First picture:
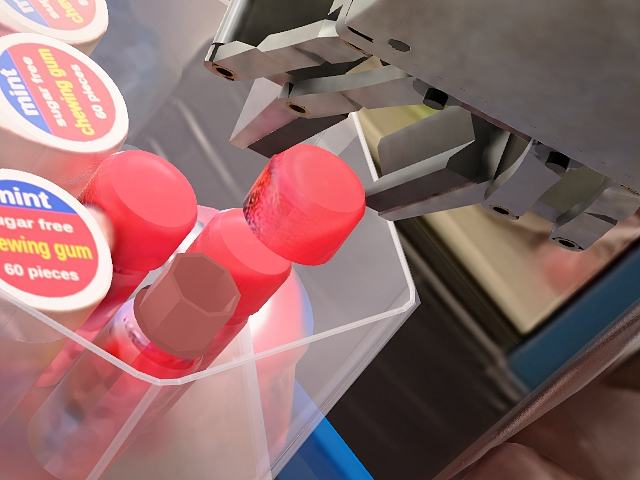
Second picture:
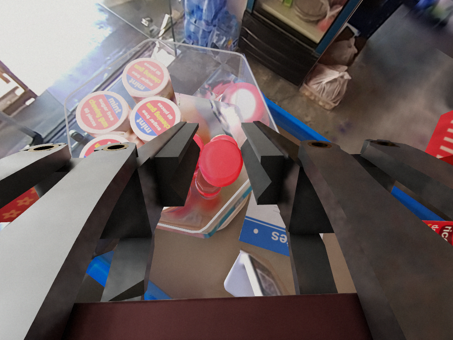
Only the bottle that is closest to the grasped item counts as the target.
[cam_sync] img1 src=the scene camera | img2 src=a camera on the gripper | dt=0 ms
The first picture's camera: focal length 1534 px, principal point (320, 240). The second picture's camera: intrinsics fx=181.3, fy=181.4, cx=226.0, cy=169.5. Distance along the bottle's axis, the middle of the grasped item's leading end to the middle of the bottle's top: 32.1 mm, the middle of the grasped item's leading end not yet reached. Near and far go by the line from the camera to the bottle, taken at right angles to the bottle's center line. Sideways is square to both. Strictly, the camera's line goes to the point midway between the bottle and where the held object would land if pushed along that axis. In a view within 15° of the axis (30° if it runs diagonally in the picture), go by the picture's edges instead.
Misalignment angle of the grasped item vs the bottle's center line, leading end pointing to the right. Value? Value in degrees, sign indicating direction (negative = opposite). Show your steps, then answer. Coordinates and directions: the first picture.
Leading end at (289, 226)
20 mm back along its center line: (325, 176)
If it were straight, that would be at (329, 180)
The difference has a component of 5.9 px to the left
At about 3.78 px/mm, that's 5.9 / 3.78 = 1.6 mm
Its upper end leans asin(1.6 / 20) = 5° that way, so its leading end points to the right
Answer: 5

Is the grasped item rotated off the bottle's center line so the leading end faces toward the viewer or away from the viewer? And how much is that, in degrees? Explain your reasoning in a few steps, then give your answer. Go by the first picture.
Leading end at (289, 226)
20 mm back along its center line: (325, 176)
If it were straight, that would be at (329, 180)
The difference has a component of 0.8 px away from the viewer
At about 2.1 px/mm, that's 0.8 / 2.1 = 0.4 mm
Its upper end leans asin(0.4 / 20) = 1° that way, so its leading end points toward the viewer
Answer: toward, 1°
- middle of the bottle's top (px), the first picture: (205, 284)
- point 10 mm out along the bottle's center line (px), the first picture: (223, 263)
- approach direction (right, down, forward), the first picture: [-0.54, 0.60, 0.58]
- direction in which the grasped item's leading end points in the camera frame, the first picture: [-0.49, 0.66, 0.57]
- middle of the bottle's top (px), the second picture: (209, 176)
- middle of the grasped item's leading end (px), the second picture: (220, 167)
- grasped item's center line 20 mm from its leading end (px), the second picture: (220, 158)
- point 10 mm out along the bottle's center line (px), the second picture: (209, 174)
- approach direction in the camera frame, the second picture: [-0.09, 0.23, 0.97]
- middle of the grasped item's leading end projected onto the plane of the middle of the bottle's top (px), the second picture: (218, 176)
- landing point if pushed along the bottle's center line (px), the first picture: (229, 295)

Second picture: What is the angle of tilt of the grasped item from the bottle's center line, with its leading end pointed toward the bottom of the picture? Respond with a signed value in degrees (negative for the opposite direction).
2

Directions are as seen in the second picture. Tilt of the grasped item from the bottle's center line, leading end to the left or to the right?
right

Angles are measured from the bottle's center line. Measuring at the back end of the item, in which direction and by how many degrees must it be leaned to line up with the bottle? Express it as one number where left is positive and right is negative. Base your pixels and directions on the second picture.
-4°

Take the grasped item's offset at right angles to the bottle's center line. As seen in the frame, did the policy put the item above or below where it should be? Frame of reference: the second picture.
Above

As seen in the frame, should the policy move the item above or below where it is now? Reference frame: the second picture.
Below
